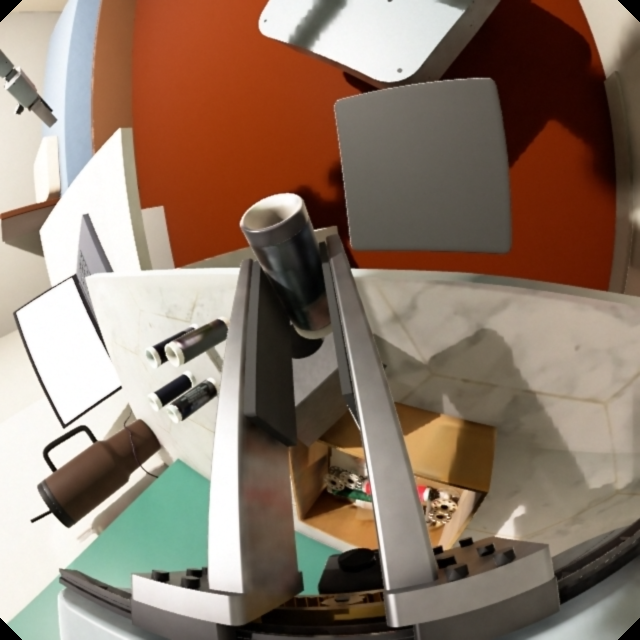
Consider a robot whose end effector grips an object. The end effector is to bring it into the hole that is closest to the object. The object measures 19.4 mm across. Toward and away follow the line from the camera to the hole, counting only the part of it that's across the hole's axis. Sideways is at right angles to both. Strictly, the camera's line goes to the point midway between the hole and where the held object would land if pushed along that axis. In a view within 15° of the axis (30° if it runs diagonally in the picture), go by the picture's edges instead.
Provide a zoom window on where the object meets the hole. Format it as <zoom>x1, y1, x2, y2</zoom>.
<zoom>90, 130, 410, 450</zoom>
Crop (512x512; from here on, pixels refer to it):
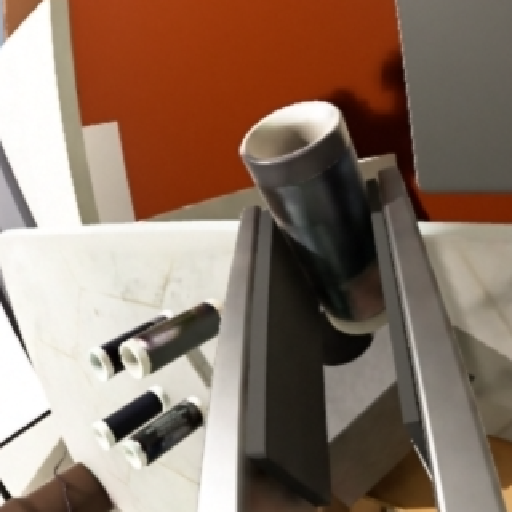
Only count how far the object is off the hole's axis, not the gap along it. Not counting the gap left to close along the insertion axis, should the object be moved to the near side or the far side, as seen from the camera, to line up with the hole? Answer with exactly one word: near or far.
far
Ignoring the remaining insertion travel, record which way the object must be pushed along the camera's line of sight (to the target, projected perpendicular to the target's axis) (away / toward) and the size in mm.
Away, 13.5 mm
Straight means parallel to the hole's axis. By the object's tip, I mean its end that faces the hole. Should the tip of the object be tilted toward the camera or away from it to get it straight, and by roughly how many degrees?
Toward the camera, 1.6°
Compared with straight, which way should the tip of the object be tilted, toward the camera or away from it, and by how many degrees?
Toward the camera, 1.6°
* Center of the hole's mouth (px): (338, 333)
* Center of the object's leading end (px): (364, 302)
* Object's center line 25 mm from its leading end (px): (334, 232)
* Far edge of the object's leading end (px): (351, 277)
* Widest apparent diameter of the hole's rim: 76 px
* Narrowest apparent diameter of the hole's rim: 58 px
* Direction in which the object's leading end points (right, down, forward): [0.25, 0.59, 0.77]
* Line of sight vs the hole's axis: 39.8 degrees
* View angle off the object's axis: 40.3 degrees
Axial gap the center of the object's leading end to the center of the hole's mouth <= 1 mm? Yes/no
No
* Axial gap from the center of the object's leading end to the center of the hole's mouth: 22.7 mm
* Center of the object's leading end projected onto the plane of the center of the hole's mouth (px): (385, 351)
